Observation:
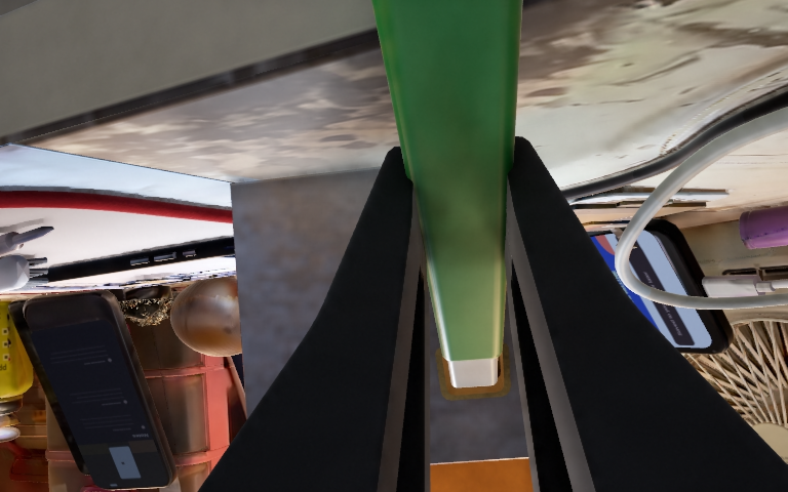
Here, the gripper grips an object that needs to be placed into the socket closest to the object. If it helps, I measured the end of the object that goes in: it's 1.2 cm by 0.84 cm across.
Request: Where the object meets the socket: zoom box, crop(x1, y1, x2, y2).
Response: crop(340, 232, 600, 492)
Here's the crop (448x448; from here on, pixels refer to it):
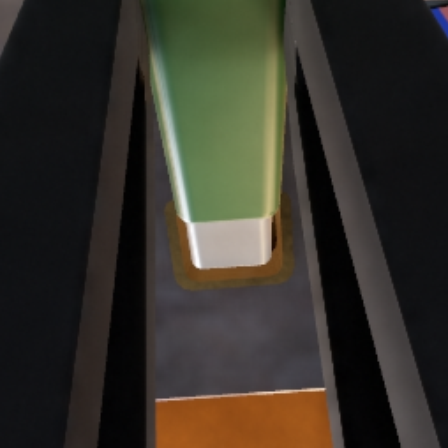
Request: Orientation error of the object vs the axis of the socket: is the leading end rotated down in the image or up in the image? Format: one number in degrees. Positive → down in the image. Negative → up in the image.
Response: 26
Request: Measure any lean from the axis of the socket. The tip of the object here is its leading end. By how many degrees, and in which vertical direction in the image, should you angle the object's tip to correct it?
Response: 26° up
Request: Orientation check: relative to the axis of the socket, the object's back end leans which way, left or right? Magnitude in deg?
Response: Left, 1°
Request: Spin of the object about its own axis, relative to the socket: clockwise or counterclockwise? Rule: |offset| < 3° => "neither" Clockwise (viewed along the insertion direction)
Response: neither
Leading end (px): x=230, y=243
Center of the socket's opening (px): x=230, y=241
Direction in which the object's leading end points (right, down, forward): [0.12, 0.50, 0.86]
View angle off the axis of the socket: 6°
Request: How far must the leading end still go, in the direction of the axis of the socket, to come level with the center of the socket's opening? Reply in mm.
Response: Can't tell exactly when looking along the axis: probably 0 to 17 mm. A look from the side would settle it.
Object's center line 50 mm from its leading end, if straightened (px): x=225, y=304
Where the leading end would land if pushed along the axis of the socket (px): x=230, y=240
